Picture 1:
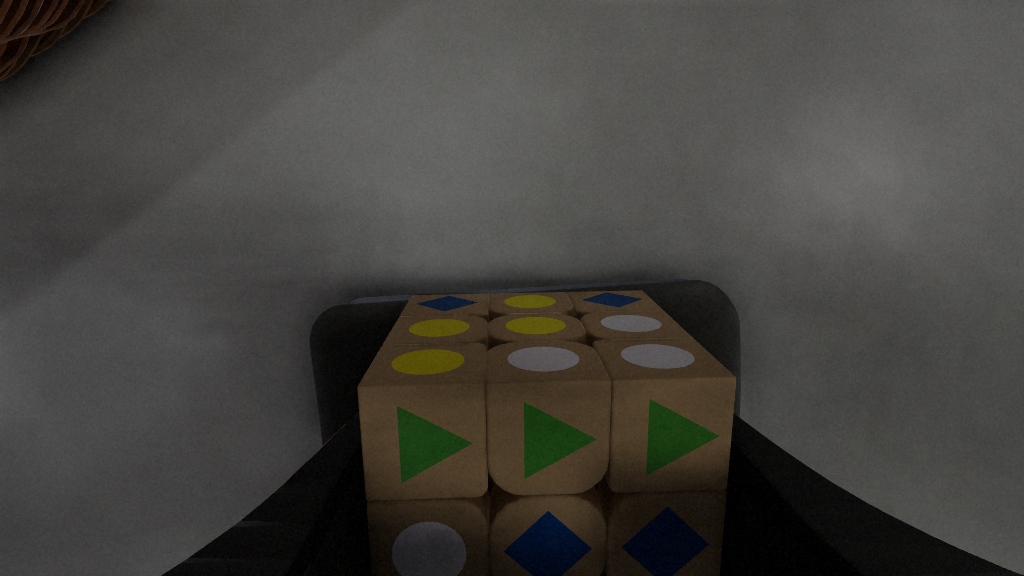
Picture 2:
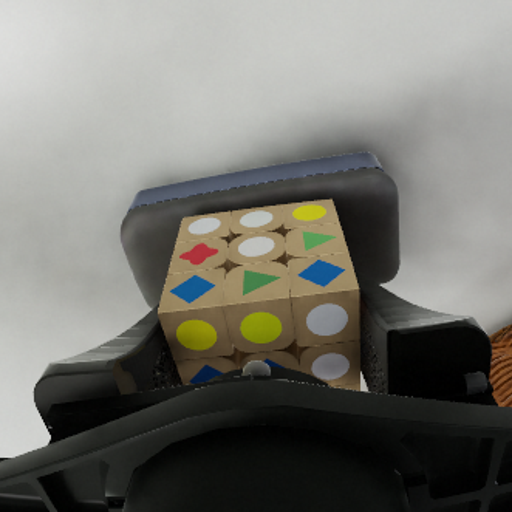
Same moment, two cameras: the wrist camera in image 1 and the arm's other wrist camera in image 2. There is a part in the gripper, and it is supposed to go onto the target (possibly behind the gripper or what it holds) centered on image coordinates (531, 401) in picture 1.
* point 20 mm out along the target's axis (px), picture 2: [263, 290]
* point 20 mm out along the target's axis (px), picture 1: [536, 431]
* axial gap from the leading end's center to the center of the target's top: 5.6 mm
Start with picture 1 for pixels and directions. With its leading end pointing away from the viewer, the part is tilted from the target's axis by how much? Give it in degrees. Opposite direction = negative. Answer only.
-5
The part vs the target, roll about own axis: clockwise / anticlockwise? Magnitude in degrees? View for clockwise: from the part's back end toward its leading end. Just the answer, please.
clockwise, 3 deg
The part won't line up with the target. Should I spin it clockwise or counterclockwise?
Spin it 3° counterclockwise.
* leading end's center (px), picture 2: [266, 270]
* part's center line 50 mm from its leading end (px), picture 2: [268, 359]
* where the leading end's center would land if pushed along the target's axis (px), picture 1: [527, 392]
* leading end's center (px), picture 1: [528, 400]
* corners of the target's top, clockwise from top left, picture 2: [113, 230], [395, 180], [397, 282], [155, 321]
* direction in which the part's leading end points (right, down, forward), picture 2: [-0.05, -0.57, 0.82]
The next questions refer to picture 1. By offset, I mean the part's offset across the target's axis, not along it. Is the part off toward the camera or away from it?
toward
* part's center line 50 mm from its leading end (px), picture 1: [546, 526]
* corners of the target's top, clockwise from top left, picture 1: [309, 320], [738, 290], [740, 476], [332, 507]
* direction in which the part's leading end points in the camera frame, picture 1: [-0.03, -0.23, 0.97]
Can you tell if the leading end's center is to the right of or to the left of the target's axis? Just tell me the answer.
left
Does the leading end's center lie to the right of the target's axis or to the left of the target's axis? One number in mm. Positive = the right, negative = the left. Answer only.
-0.8
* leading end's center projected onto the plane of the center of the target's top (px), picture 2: [266, 261]
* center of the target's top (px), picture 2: [262, 257]
